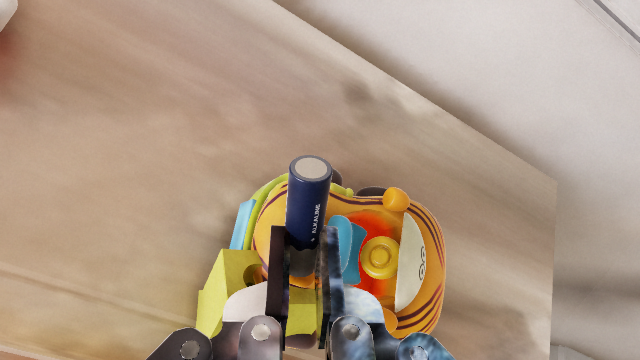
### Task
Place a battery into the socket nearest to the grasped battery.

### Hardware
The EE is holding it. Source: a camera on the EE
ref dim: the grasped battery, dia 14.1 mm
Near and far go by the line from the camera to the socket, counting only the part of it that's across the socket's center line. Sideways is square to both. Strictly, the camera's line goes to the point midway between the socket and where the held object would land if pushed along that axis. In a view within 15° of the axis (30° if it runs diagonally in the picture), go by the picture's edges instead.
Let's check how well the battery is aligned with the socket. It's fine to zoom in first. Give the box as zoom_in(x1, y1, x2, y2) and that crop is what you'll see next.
zoom_in(240, 150, 450, 360)
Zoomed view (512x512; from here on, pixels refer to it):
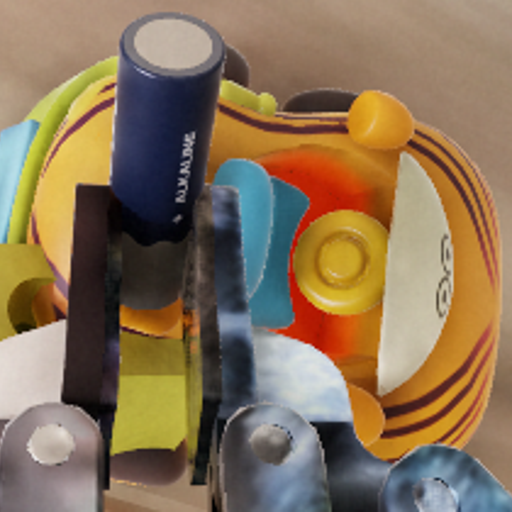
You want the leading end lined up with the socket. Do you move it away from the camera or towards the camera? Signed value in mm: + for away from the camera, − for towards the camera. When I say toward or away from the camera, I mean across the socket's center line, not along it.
+2.6
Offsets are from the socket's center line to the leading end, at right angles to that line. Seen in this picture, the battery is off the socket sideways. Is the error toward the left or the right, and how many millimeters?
Toward the right, 10.9 mm
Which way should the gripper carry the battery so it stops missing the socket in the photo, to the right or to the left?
It should carry it to the left.
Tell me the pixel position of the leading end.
(144, 280)
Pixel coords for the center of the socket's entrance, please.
(49, 313)
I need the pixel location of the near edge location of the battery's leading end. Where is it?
(127, 313)
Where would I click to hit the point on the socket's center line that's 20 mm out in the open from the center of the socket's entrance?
(87, 247)
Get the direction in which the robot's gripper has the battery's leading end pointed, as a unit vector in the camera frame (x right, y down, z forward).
[-0.11, 0.75, 0.65]
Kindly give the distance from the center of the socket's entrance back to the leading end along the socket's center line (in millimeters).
23.6 mm
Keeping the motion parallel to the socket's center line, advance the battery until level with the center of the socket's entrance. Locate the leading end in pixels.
(94, 356)
